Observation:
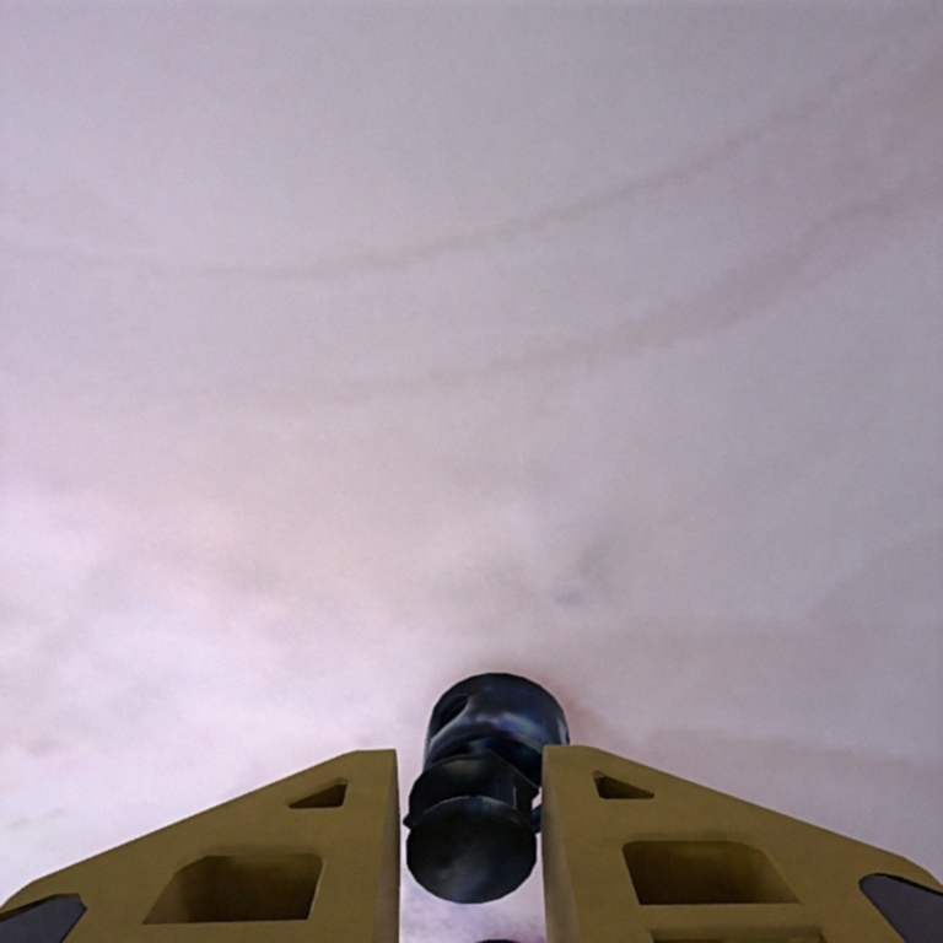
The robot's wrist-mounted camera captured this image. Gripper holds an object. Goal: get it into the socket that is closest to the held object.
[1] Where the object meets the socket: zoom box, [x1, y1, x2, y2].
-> [270, 640, 570, 940]
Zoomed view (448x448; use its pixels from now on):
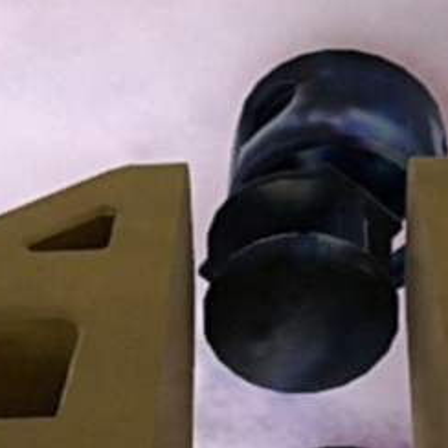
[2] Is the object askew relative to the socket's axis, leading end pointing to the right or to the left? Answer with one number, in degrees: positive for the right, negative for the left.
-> -4.3
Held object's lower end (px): (299, 241)
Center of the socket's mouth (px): (337, 222)
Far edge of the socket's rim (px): (332, 291)
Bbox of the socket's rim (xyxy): [245, 148, 429, 291]
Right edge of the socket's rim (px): (429, 229)
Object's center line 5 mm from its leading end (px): (300, 295)
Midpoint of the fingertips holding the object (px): (298, 205)
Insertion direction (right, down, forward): [0.06, -0.40, 0.91]
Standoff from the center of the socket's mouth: 2 mm
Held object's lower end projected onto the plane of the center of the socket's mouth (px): (301, 221)
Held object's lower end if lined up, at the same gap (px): (336, 242)
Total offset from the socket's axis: 3 mm
